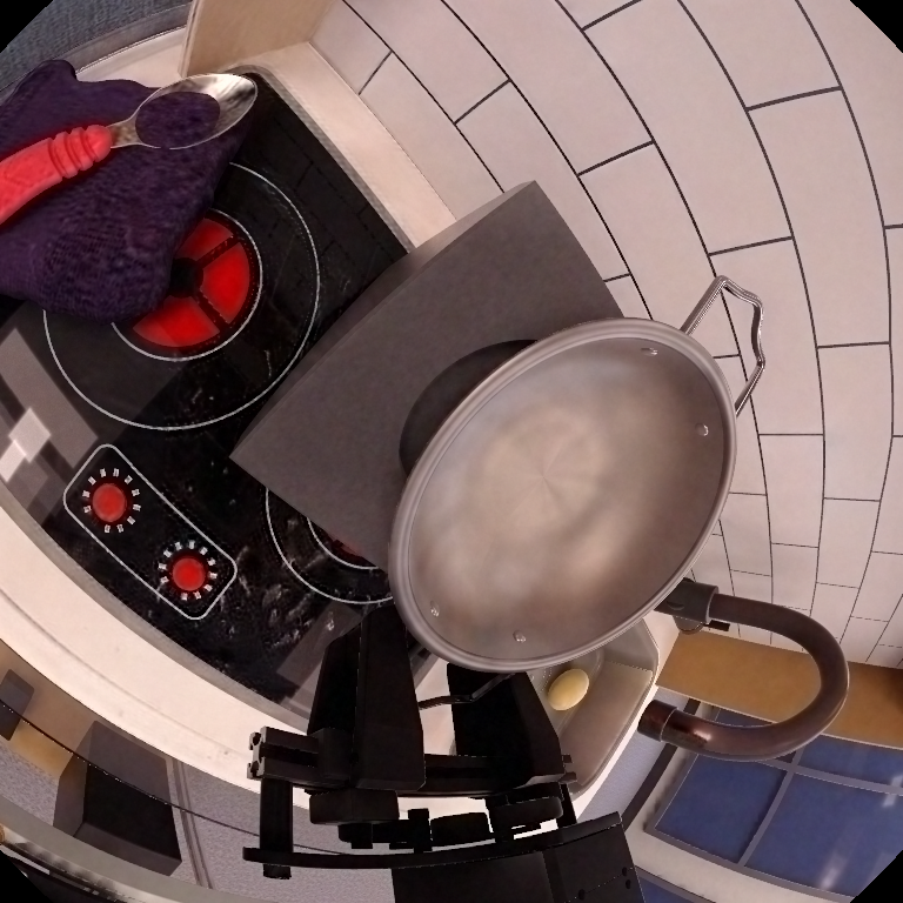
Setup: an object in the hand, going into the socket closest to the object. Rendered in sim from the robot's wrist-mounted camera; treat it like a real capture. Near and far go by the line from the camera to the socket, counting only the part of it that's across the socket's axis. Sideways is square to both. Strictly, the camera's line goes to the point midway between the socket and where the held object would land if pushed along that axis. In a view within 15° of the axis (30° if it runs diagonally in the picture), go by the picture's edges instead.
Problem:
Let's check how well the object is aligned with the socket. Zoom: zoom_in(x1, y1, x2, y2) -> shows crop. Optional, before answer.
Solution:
zoom_in(360, 280, 780, 700)
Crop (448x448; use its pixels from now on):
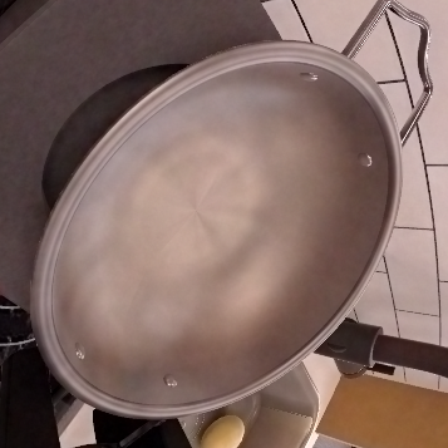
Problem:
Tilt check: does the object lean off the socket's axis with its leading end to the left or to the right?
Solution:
left
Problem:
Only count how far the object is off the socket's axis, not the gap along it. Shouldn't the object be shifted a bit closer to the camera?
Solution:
No
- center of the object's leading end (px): (195, 208)
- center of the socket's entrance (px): (169, 186)
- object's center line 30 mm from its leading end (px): (256, 269)
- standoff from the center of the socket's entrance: 16.4 mm
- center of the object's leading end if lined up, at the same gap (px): (185, 218)
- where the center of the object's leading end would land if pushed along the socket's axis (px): (178, 178)
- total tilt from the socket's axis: 11 deg
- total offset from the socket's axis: 3.9 mm
